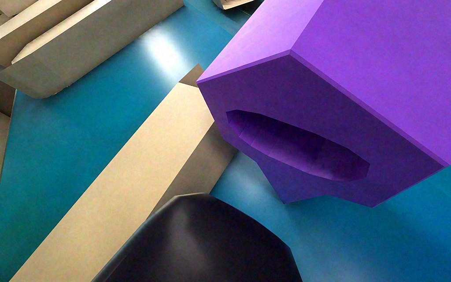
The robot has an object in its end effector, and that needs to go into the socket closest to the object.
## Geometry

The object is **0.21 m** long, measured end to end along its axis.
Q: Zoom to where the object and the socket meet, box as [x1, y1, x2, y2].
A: [171, 2, 451, 282]
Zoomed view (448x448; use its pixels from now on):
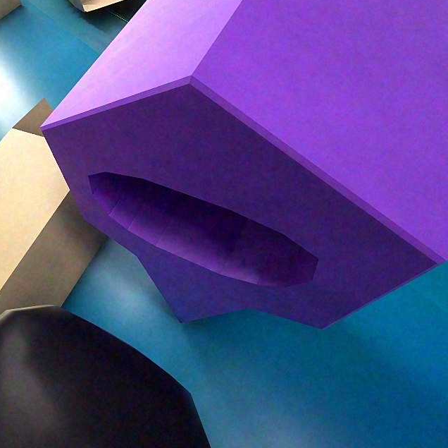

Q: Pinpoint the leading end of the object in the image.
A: (117, 346)

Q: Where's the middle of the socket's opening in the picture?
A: (183, 231)

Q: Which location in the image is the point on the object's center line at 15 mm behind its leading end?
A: (76, 412)

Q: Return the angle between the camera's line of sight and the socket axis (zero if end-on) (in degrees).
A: 64°

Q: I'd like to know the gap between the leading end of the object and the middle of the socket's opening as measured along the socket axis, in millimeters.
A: 31.3 mm

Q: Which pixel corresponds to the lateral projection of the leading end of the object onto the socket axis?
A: (118, 347)

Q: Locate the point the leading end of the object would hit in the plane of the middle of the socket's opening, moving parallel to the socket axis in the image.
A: (182, 231)

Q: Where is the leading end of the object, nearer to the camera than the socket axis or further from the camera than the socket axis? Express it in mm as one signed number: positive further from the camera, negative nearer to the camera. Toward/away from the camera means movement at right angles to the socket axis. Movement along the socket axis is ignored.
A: 0.1

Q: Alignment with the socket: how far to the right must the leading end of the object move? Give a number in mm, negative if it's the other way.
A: 0.3

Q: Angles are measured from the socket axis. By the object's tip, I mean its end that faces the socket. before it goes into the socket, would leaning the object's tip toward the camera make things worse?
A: no

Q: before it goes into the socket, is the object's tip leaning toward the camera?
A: no
